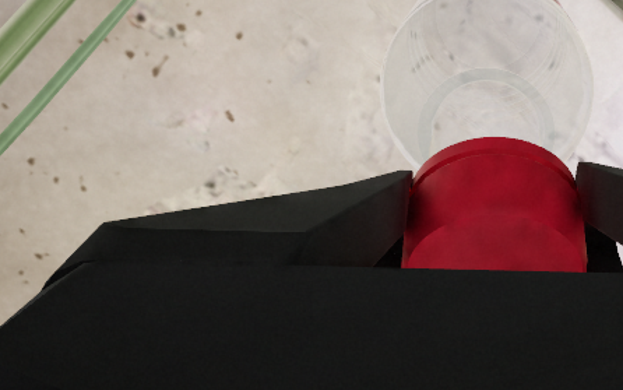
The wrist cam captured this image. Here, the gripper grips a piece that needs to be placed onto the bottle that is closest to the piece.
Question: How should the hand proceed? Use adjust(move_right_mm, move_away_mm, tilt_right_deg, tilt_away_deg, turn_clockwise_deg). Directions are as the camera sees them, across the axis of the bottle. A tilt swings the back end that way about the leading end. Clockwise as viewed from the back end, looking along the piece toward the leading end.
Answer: adjust(-1.6, 0.1, 0, -21, 0)

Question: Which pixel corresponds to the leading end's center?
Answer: (494, 202)

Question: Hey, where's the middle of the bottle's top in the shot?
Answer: (486, 158)

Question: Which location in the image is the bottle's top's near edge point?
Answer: (486, 103)

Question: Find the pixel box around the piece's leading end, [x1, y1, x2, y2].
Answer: [408, 136, 578, 259]

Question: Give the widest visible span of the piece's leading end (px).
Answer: 171

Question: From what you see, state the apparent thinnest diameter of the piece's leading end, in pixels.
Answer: 122

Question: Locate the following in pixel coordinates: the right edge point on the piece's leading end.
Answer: (578, 202)

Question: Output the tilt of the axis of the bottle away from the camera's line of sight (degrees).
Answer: 20

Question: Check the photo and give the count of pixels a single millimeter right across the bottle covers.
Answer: 4.6

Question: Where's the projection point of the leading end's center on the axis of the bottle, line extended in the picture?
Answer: (485, 202)

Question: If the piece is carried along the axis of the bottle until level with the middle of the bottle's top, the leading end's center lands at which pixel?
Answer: (493, 158)
